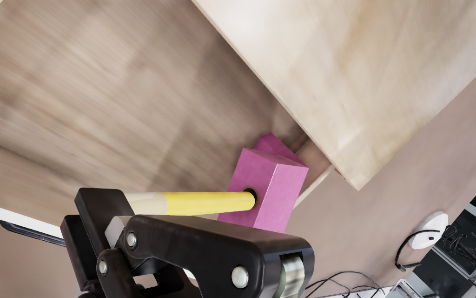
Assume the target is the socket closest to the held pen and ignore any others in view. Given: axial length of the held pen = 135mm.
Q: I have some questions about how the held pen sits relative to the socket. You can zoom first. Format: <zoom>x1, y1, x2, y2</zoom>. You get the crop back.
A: <zoom>190, 130, 290, 230</zoom>
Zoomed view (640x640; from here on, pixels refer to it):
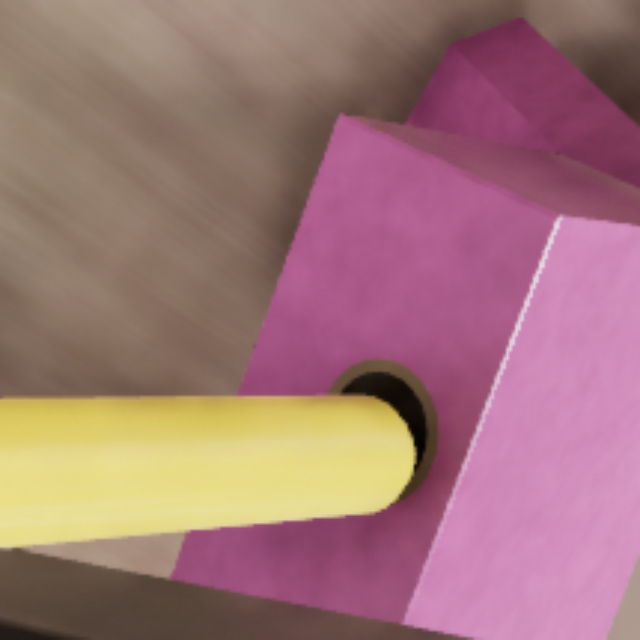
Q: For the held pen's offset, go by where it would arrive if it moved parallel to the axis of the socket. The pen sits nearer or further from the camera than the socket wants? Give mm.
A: Nearer, 2.4 mm.
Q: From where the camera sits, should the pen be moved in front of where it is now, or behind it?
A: behind
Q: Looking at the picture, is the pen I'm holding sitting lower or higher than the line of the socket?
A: lower
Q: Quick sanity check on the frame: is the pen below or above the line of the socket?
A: Below
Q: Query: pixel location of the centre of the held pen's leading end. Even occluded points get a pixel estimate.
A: (376, 454)
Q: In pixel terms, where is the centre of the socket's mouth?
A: (376, 432)
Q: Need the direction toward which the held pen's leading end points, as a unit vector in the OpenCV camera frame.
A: [0.58, 0.09, 0.81]
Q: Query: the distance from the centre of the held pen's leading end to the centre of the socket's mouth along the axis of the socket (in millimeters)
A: 3.9 mm
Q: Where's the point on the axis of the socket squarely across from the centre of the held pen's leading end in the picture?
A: (359, 432)
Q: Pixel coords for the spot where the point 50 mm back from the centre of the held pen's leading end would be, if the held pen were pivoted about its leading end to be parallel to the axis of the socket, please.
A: (117, 466)
